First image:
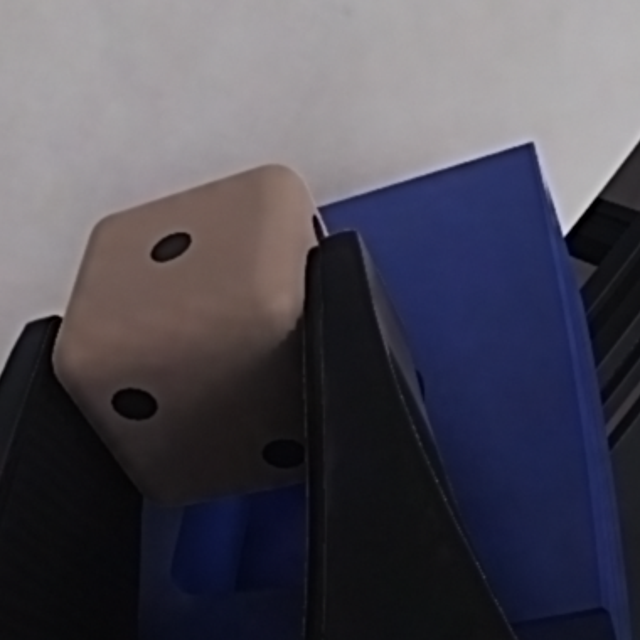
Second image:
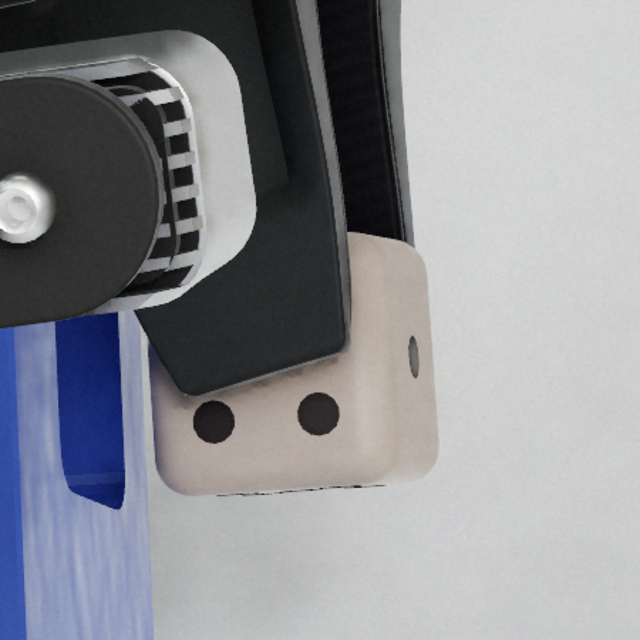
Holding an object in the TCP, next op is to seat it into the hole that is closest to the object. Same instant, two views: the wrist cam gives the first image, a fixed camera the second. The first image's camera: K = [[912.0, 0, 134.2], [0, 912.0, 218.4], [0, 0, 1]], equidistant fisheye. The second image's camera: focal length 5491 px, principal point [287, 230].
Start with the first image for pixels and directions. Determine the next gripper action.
Tilt the object's rear end 3.0 degrees to the left, pivoting on its leading end. Twist it 5.2 degrees clockwise, as seen from its rear end. Move the object 3 mm nearer to the camera. Then slide it straight in.

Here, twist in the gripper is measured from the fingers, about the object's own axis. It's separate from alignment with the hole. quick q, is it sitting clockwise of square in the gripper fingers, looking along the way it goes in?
no

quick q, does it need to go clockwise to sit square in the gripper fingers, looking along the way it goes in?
yes
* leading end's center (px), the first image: [265, 417]
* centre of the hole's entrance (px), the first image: [300, 476]
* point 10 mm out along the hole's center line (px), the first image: [271, 432]
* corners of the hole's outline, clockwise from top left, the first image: [209, 405], [424, 356], [420, 568], [162, 598]
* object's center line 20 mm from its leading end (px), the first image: [205, 310]
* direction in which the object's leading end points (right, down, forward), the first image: [0.44, 0.77, 0.47]
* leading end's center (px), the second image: [172, 375]
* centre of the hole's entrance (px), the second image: [89, 357]
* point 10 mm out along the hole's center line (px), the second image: [169, 351]
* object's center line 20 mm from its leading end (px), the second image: [332, 363]
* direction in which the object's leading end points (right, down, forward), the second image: [-0.97, 0.08, 0.24]
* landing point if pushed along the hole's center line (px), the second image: [92, 381]
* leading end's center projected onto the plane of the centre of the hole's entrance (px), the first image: [293, 462]

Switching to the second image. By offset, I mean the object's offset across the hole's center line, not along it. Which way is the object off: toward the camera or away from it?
Away from the camera, 1 mm.

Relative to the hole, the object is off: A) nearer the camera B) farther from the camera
B
